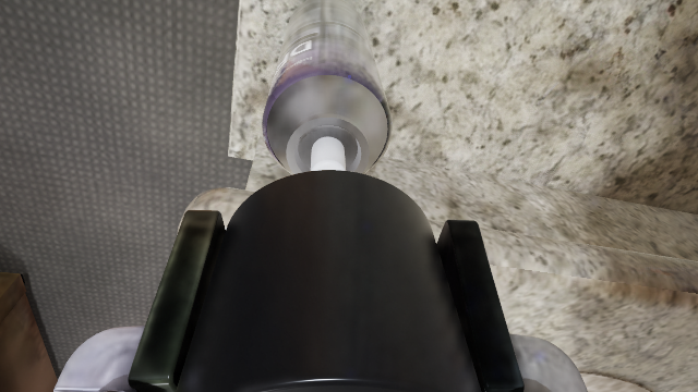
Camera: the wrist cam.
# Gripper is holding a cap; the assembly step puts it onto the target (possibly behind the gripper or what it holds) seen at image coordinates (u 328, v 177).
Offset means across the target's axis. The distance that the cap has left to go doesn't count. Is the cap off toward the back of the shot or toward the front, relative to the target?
Toward the front
